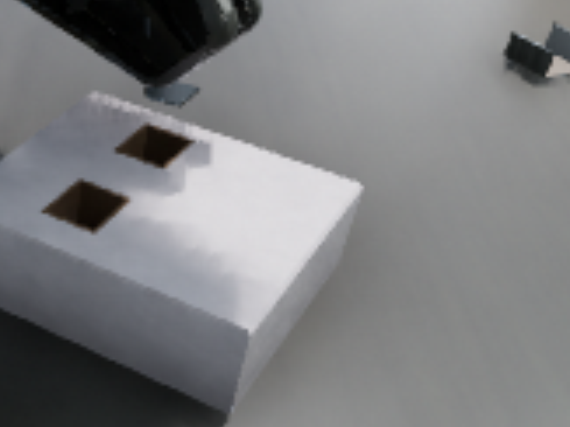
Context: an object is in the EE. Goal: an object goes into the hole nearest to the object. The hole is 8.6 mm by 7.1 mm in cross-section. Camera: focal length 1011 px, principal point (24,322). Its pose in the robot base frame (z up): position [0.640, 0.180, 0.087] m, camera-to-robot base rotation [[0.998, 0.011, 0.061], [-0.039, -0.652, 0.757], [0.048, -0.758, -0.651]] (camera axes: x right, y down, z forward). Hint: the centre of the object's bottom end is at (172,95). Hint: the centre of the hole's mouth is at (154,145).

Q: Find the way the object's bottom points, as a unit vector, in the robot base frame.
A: [0.04, -0.12, -0.99]
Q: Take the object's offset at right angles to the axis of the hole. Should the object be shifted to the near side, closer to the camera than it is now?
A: Yes
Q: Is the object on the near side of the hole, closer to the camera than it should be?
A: No
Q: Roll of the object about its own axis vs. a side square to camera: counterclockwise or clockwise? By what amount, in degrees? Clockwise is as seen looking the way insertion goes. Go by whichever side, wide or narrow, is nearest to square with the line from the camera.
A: Can't tell exactly from this view: somewhere between 47° clockwise and 15° clockwise. A closer look or another angle would help.
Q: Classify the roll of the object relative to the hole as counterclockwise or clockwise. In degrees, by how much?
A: Can't tell exactly from this view: somewhere between 7° clockwise and 24° counterclockwise. I'd look again from closer, or from another side.
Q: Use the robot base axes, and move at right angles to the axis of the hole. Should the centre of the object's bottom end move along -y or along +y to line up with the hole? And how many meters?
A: 0.003 m -y
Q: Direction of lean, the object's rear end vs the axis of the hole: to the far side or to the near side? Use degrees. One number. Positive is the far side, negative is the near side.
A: 6
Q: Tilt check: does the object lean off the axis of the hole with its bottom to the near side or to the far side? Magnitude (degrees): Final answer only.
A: 6° to the near side
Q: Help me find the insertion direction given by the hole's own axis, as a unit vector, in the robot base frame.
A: [0.00, 0.00, -1.00]
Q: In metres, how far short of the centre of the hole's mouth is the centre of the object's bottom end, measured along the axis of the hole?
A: 0.006 m
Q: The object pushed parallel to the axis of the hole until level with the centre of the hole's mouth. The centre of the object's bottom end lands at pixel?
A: (165,136)
